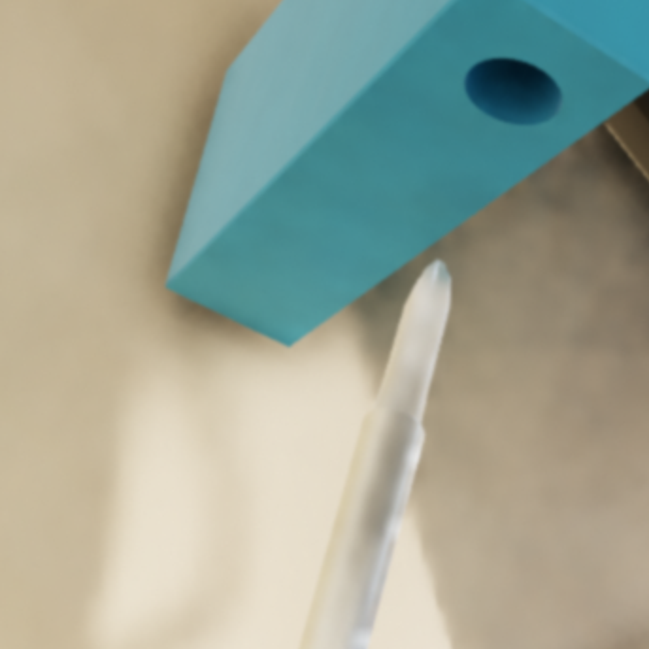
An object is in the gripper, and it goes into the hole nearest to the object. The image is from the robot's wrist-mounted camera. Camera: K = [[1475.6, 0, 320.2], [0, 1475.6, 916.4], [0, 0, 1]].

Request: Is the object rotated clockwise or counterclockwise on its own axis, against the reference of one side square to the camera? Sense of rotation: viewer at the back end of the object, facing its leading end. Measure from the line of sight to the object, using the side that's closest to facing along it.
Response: Clockwise
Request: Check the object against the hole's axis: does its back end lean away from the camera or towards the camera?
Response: Towards
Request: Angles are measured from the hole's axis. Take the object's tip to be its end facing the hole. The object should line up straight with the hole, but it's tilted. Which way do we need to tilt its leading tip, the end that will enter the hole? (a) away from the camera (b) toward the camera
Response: b
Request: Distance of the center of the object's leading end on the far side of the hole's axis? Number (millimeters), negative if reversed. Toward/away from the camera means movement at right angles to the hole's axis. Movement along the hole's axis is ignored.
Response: 3.1
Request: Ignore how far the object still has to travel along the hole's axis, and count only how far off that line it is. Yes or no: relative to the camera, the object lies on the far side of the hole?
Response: Yes
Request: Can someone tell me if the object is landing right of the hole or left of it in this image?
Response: It's landing left of it.
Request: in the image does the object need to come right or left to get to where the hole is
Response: right
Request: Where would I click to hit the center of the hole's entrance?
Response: [513, 92]
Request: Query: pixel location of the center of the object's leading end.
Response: [439, 262]
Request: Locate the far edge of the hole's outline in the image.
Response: [504, 122]
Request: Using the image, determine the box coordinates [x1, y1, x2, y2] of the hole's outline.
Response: [464, 58, 562, 125]
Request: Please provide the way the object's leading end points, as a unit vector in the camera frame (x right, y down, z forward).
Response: [0.25, -0.95, 0.20]
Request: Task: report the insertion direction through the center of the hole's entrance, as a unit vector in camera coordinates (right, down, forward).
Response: [0.26, -0.96, 0.06]
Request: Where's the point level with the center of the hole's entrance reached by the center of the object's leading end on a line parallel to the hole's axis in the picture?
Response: [483, 101]
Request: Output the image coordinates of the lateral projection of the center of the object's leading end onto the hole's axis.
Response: [468, 256]
